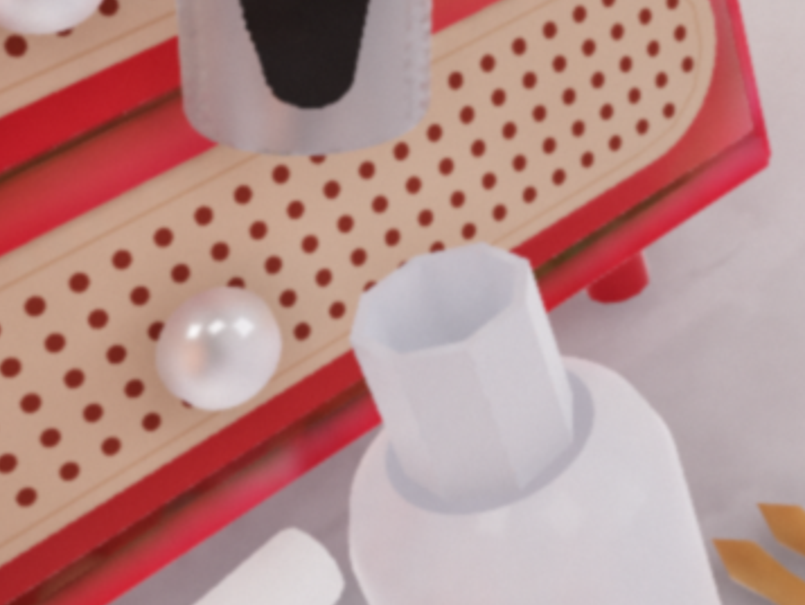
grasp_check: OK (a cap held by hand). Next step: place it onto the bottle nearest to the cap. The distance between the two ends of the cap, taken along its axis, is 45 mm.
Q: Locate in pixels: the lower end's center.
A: (309, 109)
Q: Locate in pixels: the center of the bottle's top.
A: (440, 299)
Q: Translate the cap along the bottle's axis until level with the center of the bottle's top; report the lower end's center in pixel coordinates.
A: (375, 276)
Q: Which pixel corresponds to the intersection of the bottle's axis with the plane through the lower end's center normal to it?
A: (375, 123)
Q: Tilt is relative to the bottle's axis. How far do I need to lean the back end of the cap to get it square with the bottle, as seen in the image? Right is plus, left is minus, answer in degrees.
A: -18°
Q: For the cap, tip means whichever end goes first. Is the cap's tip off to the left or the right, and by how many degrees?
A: The left, 18°
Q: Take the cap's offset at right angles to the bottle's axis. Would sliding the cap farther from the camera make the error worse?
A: Yes
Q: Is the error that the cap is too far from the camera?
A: Yes
